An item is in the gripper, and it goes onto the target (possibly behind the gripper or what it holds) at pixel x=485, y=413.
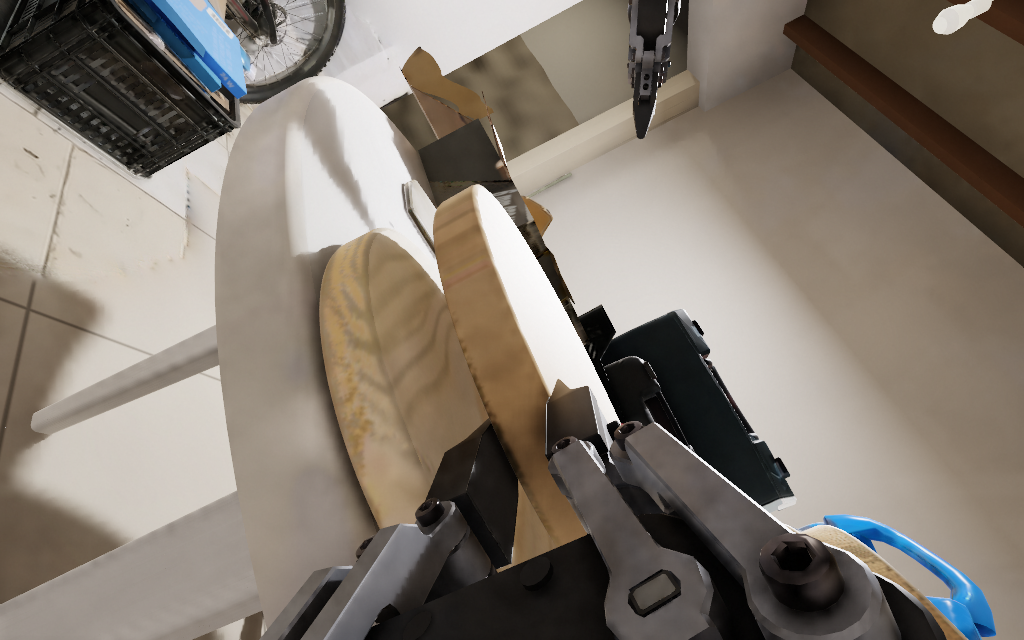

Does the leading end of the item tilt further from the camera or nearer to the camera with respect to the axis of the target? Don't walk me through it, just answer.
Further
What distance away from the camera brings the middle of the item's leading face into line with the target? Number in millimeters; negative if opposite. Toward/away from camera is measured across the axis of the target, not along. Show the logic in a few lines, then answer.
Leading end at (546,392), target at (485,413)
Gap along the axis ≈ 32.3 mm
Pushed straight on, it lands at (488,419)
Its miss has a component of 0.3 px further from the camera
Scale that way ≈ 0.46 px/mm
Offset = 0.3 / 0.46 = 0.7 mm
Answer: -0.7
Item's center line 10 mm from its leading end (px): (564,383)
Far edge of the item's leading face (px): (569,380)
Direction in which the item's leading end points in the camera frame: [-0.88, 0.44, 0.18]
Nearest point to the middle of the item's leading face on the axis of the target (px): (543,386)
